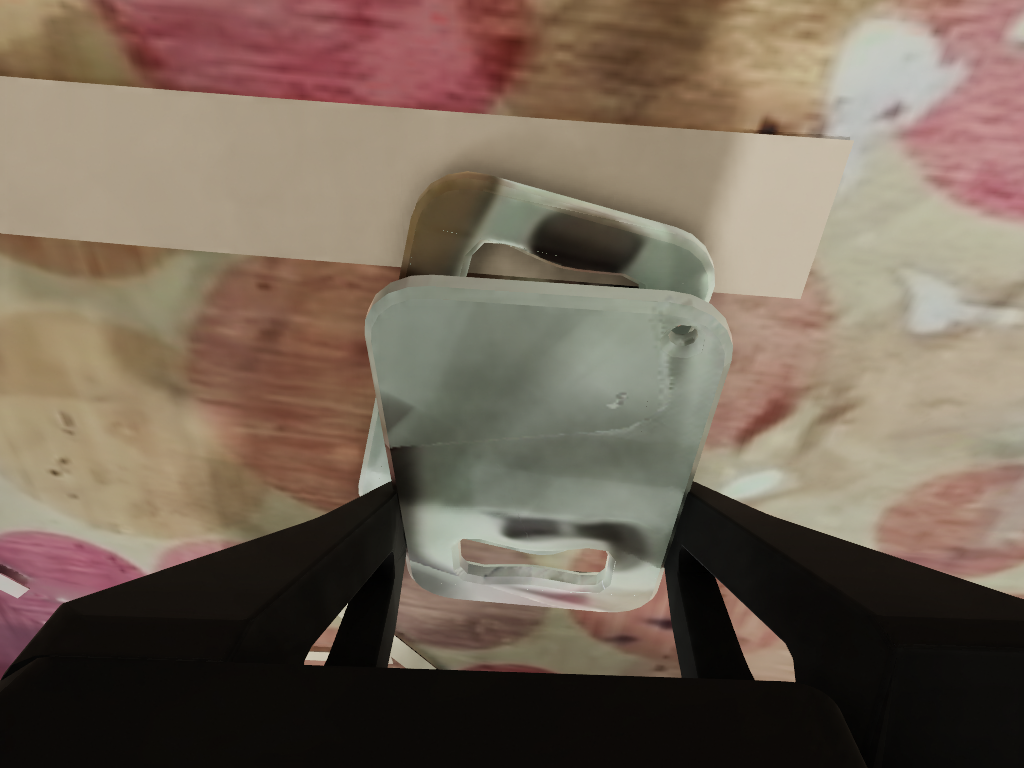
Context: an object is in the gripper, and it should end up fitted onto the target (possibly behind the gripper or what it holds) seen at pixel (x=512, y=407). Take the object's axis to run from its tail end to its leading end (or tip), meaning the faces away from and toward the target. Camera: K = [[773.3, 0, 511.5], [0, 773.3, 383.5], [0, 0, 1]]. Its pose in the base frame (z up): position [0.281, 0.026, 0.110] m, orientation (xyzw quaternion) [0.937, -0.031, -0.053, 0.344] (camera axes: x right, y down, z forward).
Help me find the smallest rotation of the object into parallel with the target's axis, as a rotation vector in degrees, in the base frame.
[-7, 1, 0]
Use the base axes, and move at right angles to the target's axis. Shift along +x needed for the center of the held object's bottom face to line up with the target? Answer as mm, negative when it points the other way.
-5.5
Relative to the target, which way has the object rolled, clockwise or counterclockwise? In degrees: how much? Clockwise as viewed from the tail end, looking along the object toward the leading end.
13.1° counterclockwise
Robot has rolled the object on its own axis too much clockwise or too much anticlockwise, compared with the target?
anticlockwise
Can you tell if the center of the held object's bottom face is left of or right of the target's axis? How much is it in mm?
5.5 mm right
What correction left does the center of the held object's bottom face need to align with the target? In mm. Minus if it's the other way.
5.5
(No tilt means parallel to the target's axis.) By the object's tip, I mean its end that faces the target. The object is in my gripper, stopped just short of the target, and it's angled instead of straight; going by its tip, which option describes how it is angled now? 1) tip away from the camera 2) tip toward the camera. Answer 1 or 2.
2
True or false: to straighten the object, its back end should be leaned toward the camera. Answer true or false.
true
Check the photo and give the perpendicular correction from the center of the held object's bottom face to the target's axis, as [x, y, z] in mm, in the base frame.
[-5.5, 0.6, 0.0]
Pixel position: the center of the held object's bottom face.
[538, 470]
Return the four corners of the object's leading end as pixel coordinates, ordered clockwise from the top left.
[360, 264], [745, 289], [649, 598], [414, 578]
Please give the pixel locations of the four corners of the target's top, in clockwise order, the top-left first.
[418, 163], [739, 250], [573, 567], [352, 518]
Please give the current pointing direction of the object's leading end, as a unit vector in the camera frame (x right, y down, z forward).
[0.09, -0.74, 0.67]
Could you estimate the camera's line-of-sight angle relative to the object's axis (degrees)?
54.4
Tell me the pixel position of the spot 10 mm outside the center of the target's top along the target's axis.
[508, 446]
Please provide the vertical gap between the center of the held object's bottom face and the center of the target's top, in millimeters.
15.0
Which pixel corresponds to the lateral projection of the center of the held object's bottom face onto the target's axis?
[505, 467]
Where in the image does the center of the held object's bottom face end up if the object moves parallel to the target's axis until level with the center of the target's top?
[542, 409]
